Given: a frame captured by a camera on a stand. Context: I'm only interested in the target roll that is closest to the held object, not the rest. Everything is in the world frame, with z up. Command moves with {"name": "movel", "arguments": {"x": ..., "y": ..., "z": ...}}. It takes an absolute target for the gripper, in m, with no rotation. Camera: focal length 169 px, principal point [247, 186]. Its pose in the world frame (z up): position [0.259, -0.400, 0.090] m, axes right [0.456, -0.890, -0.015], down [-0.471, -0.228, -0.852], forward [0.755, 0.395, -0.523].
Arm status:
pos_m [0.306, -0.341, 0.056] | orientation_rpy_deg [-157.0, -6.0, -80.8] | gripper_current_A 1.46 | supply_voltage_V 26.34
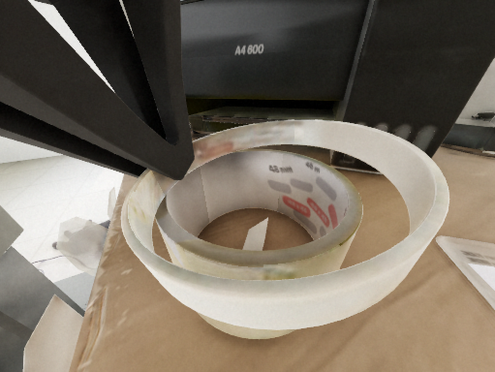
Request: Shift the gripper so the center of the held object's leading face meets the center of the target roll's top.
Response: {"name": "movel", "arguments": {"x": 0.320, "y": -0.331, "z": 0.049}}

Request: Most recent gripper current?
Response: 1.46 A

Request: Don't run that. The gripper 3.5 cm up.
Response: {"name": "movel", "arguments": {"x": 0.306, "y": -0.341, "z": 0.091}}
